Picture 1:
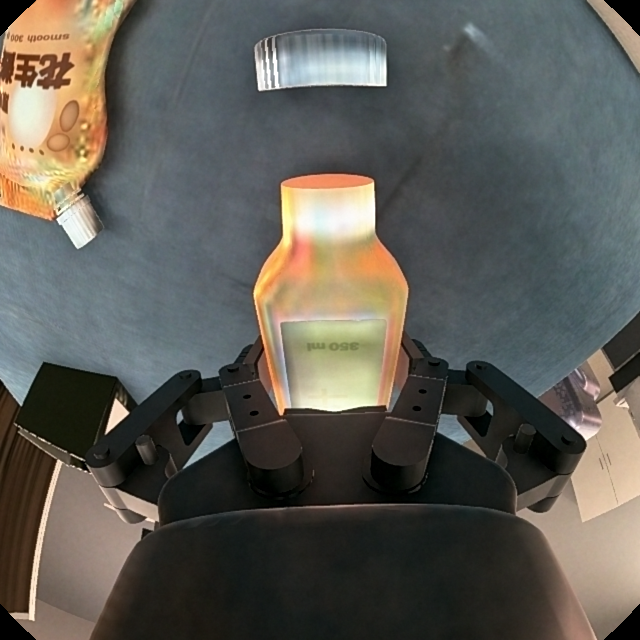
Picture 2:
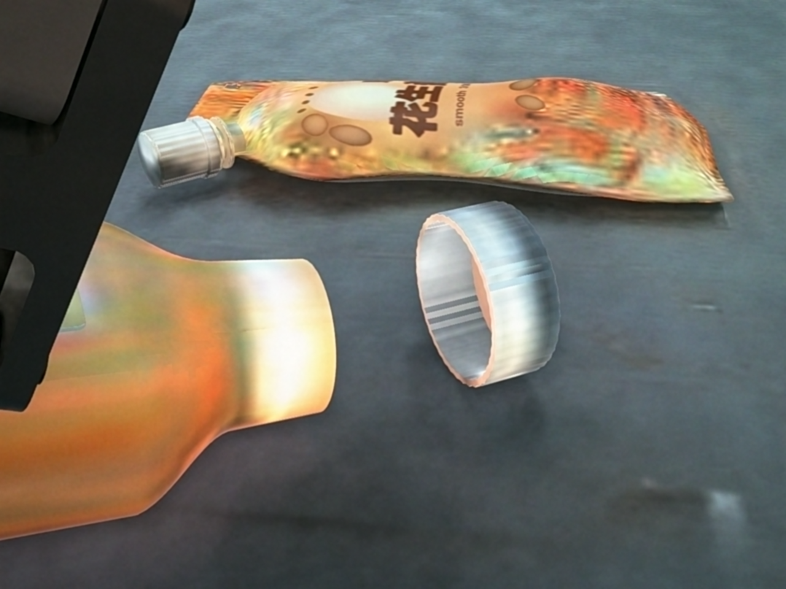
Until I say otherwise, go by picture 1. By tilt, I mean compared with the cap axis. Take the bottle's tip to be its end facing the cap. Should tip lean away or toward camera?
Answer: toward
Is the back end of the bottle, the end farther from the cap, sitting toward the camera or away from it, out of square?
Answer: Toward the camera
